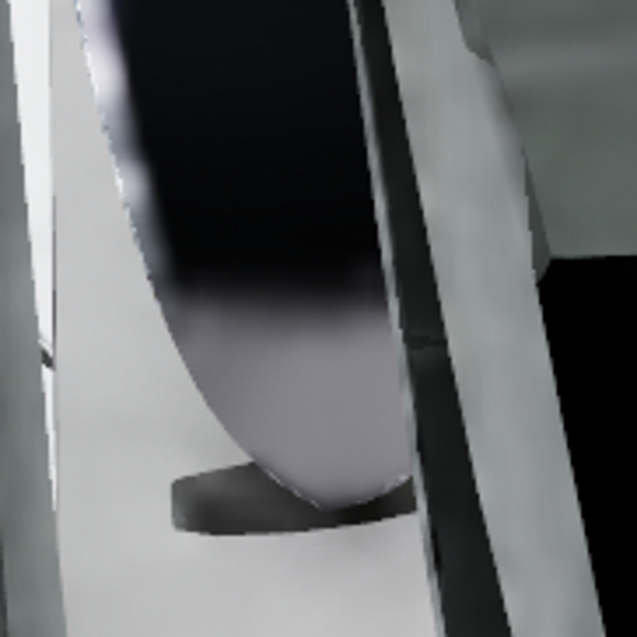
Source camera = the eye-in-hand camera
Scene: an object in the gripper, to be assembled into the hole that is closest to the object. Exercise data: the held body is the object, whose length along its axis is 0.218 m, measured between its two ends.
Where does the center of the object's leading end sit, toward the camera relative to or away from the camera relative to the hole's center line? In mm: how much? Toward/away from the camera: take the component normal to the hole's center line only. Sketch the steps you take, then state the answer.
Leading end at x=344, y=504, hole at x=310, y=491
Gap along the axis ≈ 0.2 mm
Pushed straight in, it lands at x=344, y=505
Its miss has a component of 18.9 px toward the camera
Scale that way ≈ 11.94 px/mm
Offset = 18.9 / 11.94 = 1.6 mm
Final answer: toward, 1.6 mm
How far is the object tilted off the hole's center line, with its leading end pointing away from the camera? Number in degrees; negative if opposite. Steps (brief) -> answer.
Leading end at x=344, y=504
50 mm back along its center line: x=308, y=261
If it were straight, that would be at x=280, y=110
The difference has a component of 143.8 px toward the camera
At about 14.68 px/mm, that's 143.8 / 14.68 = 9.8 mm
Its back end leans asin(9.8 / 50) = 11° that way, so its leading end points away from the camera
Final answer: 11
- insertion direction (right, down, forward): [0.10, 0.56, 0.82]
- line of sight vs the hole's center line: 27°
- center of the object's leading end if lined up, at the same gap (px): x=310, y=490
